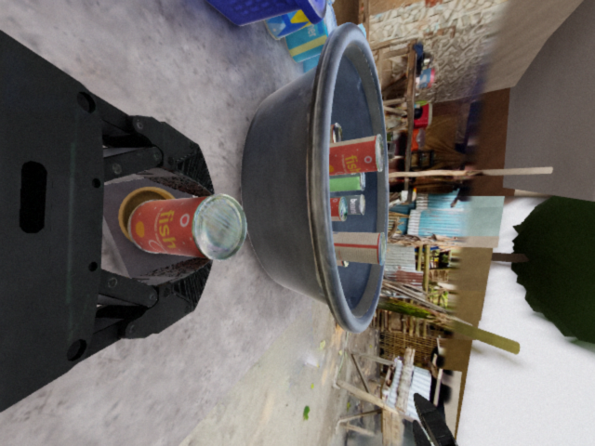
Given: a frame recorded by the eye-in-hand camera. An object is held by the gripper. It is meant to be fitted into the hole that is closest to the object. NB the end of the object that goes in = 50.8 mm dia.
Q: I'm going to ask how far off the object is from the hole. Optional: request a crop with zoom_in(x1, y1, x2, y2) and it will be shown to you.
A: zoom_in(80, 120, 260, 300)
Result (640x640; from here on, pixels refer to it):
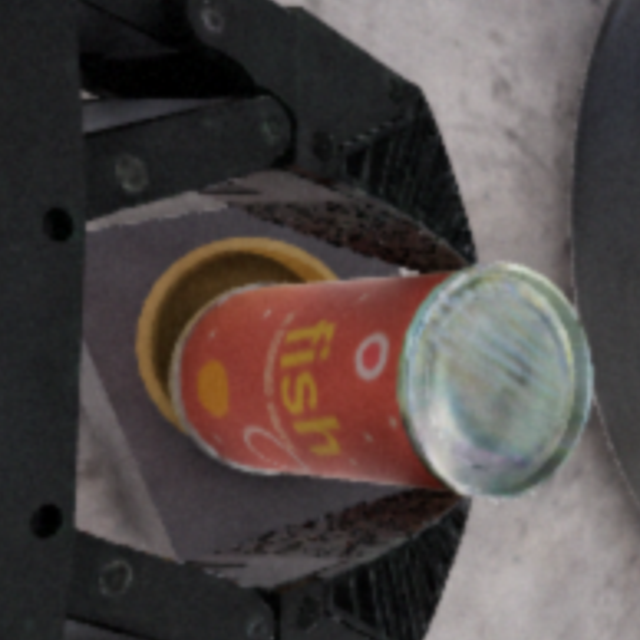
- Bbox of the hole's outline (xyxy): [150, 247, 354, 443]
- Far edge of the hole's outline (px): (355, 348)
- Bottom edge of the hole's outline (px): (262, 443)
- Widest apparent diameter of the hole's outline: 205 px
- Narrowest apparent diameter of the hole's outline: 195 px
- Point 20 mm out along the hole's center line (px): (308, 345)
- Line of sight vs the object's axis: 29°
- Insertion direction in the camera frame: [-0.88, -0.01, 0.48]
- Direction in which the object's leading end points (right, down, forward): [-0.87, 0.00, 0.48]
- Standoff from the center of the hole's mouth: 0.3 mm
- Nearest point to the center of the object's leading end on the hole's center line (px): (263, 345)
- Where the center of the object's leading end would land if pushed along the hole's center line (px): (276, 378)
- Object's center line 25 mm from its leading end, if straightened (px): (334, 379)

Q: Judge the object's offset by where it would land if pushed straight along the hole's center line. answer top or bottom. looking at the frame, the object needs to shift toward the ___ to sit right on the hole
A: top

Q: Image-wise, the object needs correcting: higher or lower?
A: Higher

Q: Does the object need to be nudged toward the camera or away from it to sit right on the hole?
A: Toward it

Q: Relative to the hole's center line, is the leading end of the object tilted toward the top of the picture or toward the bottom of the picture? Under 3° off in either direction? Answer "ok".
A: ok

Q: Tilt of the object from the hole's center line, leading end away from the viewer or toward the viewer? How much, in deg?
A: 0°
